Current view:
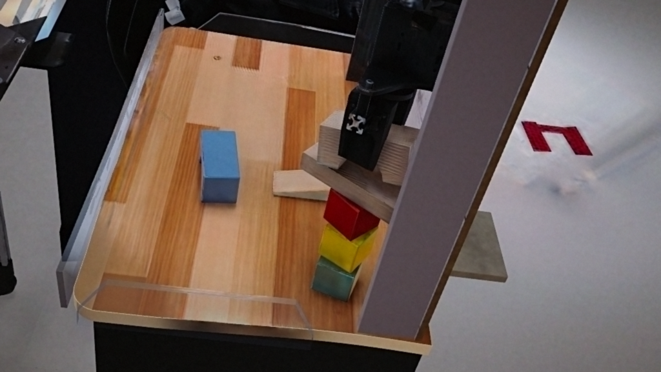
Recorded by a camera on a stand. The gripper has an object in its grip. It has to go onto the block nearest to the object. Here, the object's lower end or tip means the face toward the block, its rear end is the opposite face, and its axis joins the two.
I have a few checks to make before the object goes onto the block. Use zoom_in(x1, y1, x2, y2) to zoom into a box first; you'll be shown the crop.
zoom_in(220, 20, 490, 290)
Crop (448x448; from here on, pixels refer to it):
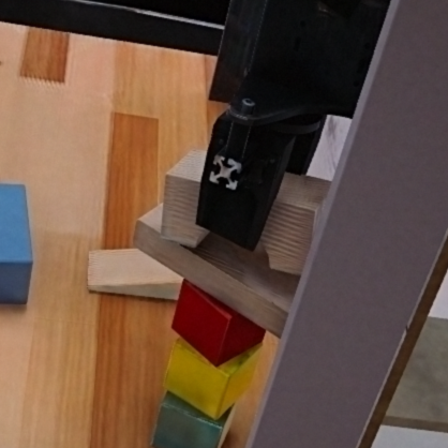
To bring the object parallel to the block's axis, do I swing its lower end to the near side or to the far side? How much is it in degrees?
9° to the far side
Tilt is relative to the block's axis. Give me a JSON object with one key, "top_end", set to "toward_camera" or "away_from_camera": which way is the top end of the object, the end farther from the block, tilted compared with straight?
{"top_end": "away_from_camera"}
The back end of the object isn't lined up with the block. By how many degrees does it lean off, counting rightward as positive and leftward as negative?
-8°
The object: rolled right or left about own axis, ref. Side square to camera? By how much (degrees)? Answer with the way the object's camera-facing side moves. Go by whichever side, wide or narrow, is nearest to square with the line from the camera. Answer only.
16° left
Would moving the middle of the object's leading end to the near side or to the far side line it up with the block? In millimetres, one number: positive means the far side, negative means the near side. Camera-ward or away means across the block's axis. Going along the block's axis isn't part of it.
0.5
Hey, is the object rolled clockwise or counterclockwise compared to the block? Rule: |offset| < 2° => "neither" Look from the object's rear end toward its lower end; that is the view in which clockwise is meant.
Counterclockwise
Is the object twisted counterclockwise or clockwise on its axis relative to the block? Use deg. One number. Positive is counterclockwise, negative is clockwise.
13
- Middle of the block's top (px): (244, 257)
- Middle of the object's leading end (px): (243, 243)
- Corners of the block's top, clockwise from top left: (135, 218), (177, 190), (355, 297), (318, 331)
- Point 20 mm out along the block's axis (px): (255, 218)
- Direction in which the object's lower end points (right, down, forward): [-0.08, 0.87, 0.49]
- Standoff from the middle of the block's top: 7.1 mm
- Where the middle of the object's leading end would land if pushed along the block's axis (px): (239, 256)
